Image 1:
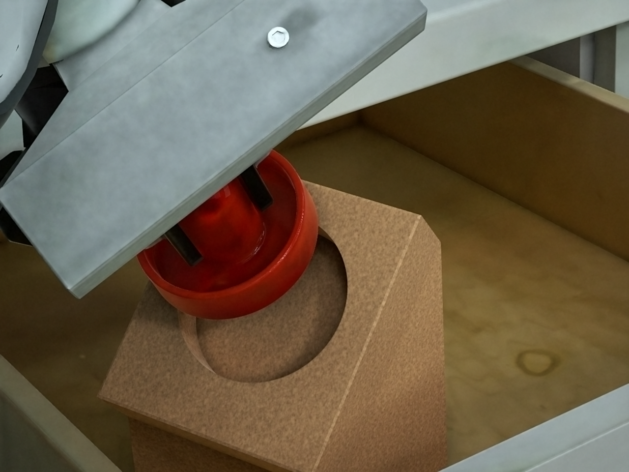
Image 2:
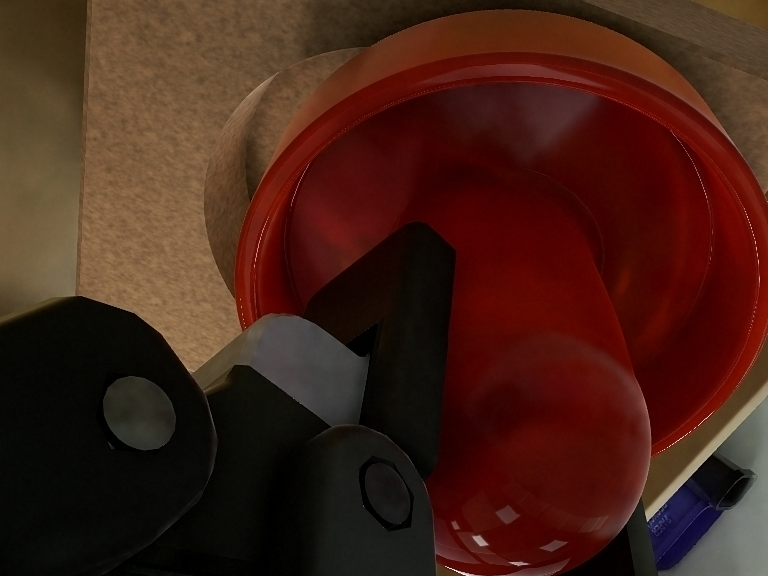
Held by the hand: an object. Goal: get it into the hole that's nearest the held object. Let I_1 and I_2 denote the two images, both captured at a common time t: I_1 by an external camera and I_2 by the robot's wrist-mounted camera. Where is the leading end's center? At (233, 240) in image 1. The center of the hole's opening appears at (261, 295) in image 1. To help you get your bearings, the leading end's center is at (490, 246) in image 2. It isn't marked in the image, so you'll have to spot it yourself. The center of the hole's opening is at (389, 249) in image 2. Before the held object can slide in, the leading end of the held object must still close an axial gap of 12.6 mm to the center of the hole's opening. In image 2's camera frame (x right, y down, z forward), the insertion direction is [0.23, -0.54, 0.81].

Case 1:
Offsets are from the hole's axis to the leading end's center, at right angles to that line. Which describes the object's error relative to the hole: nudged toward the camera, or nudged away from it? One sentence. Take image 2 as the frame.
It's nudged toward the camera.
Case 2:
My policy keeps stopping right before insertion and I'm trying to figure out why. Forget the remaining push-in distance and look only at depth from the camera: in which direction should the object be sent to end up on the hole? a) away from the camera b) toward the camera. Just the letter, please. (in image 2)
a
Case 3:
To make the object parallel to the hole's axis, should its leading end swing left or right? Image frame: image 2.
Right
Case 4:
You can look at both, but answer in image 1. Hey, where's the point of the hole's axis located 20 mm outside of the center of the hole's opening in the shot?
(244, 279)
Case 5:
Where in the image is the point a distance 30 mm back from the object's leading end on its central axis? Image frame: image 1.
(209, 205)
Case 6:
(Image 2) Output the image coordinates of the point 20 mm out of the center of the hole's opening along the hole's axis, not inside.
(362, 308)
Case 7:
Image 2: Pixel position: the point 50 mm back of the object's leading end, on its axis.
(503, 492)
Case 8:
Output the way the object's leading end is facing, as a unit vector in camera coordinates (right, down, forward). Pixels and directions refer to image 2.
[0.09, -0.57, 0.82]
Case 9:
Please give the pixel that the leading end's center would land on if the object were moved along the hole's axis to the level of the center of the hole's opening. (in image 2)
(498, 211)
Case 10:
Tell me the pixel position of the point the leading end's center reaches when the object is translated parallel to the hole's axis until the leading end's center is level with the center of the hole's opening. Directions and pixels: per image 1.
(243, 250)
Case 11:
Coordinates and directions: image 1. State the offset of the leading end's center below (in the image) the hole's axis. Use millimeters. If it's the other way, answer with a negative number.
-21
